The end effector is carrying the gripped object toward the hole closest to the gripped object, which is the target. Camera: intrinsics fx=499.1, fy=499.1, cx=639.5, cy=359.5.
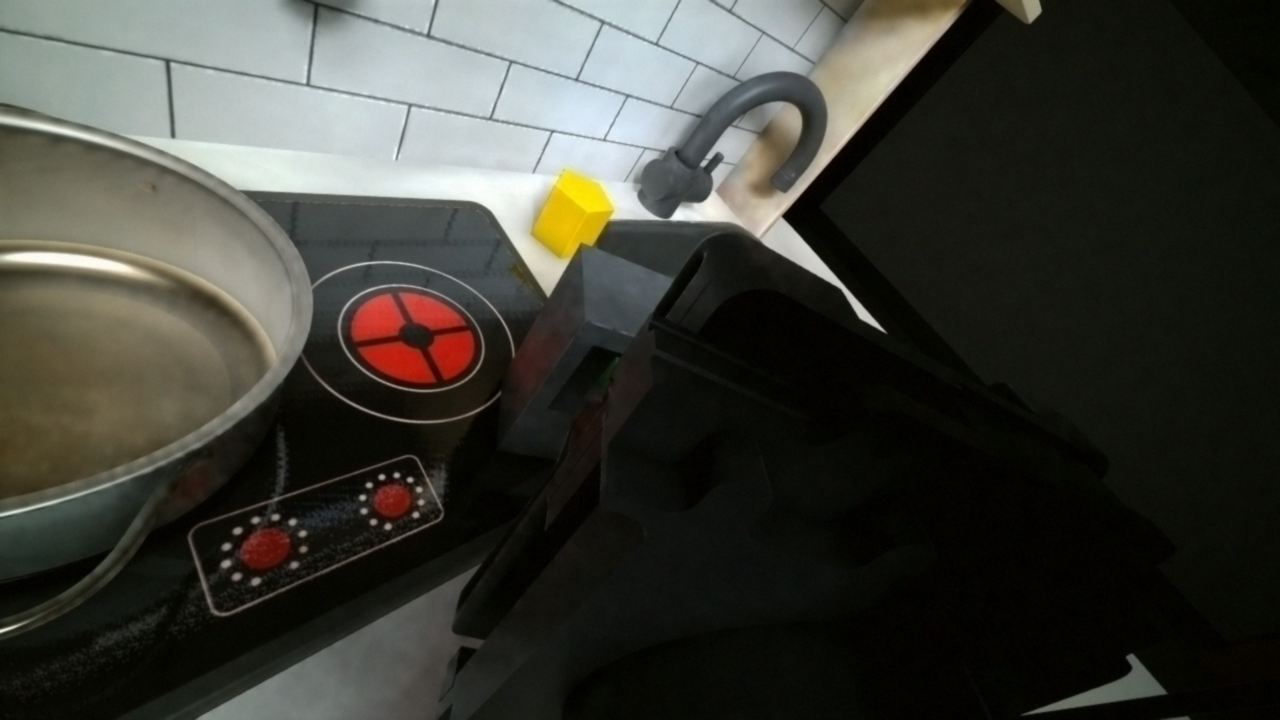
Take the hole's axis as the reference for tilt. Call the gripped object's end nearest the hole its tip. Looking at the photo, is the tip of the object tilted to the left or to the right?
To the right.
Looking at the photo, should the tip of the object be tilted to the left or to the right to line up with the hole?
To the left.
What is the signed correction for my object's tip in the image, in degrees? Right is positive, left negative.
-11°
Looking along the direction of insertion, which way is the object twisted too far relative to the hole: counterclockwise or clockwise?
counterclockwise
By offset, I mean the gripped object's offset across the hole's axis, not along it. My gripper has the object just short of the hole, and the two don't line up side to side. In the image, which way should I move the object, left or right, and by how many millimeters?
Left, 8.0 mm
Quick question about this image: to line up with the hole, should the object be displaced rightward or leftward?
It should be displaced leftward.
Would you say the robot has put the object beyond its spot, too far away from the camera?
No
